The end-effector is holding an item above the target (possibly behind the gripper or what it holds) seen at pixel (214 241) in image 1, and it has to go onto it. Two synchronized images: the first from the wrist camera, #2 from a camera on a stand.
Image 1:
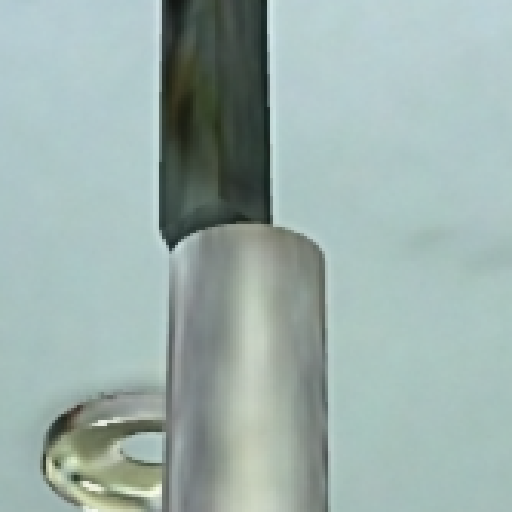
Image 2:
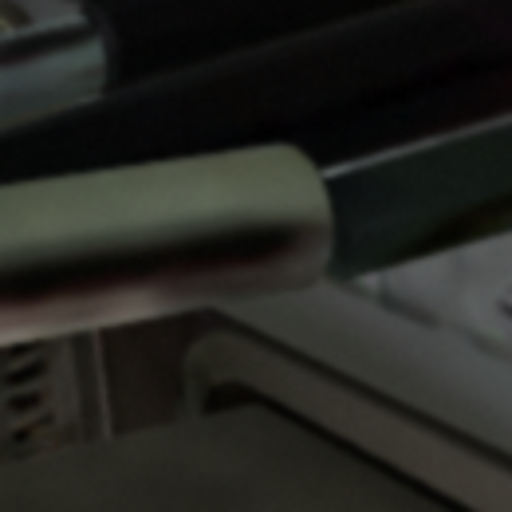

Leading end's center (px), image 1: (247, 263)
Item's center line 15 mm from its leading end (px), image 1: (246, 436)
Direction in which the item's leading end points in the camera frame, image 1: [0.00, -0.92, 0.38]
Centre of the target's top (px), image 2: (319, 233)
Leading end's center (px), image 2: (289, 216)
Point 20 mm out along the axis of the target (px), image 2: (111, 295)
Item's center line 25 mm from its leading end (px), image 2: (21, 262)
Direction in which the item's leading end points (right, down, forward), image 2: [0.92, -0.14, 0.36]
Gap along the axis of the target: 1 mm
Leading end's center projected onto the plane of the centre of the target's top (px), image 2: (297, 214)
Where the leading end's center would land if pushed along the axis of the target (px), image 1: (247, 253)
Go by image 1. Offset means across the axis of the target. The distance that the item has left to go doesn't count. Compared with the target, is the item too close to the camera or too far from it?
Too far
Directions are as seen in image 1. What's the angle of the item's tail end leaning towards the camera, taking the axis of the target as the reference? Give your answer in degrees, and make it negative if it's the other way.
-6
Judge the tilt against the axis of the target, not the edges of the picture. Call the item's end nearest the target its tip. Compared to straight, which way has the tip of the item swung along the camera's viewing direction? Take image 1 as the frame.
Toward the camera
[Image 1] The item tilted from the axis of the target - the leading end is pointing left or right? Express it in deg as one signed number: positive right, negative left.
0
